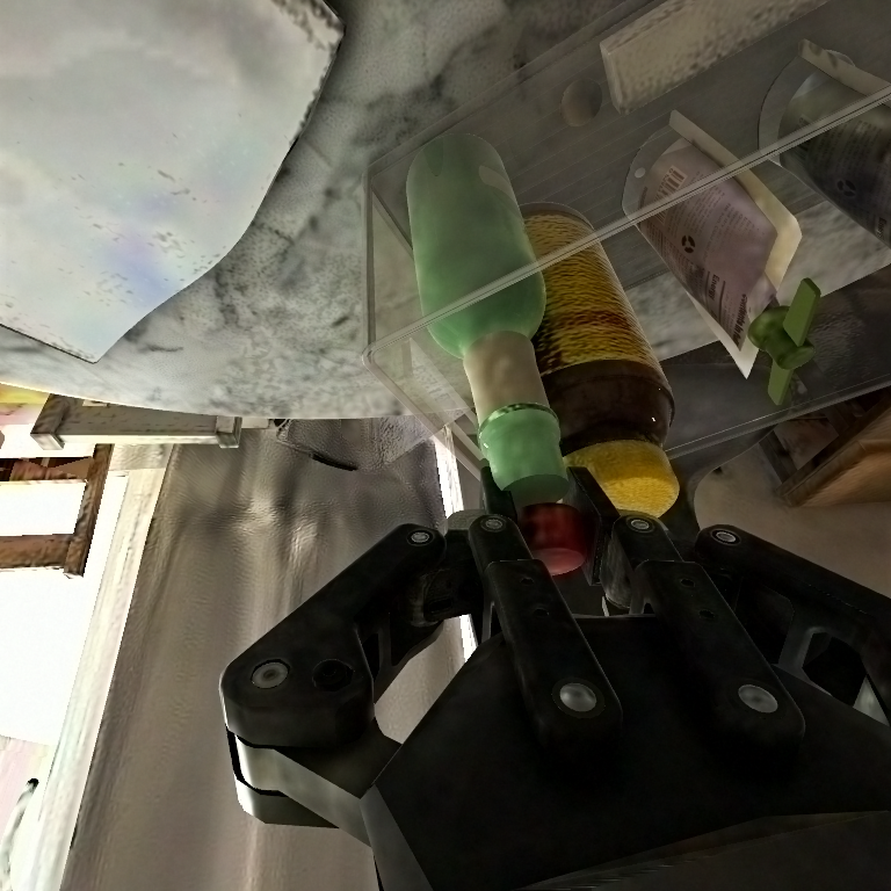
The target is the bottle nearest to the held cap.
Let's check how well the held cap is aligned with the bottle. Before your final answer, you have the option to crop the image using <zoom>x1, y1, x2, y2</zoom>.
<zoom>430, 420, 590, 580</zoom>
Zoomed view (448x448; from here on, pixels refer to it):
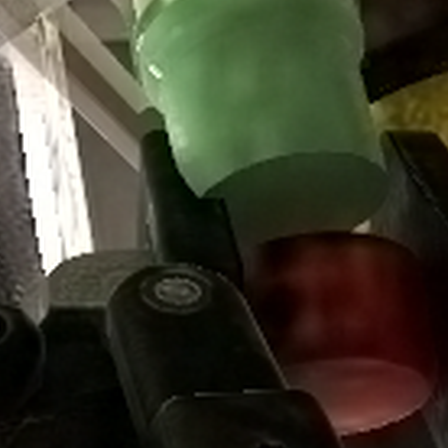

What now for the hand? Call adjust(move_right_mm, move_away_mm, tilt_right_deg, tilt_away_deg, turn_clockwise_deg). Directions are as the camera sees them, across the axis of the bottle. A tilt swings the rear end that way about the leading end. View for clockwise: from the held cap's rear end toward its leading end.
adjust(0.0, -7.0, 5, 1, 0)

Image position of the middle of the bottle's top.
(289, 207)

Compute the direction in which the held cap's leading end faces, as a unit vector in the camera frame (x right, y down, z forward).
[-0.03, -0.82, 0.58]

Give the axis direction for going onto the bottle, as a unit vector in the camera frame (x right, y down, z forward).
[-0.12, -0.81, 0.58]

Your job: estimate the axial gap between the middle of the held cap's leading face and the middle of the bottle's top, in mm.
6

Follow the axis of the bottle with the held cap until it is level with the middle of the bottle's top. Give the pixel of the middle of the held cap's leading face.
(297, 236)

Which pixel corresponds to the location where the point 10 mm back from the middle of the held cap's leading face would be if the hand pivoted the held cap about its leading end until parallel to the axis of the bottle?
(330, 368)

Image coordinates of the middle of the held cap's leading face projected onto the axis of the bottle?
(301, 254)
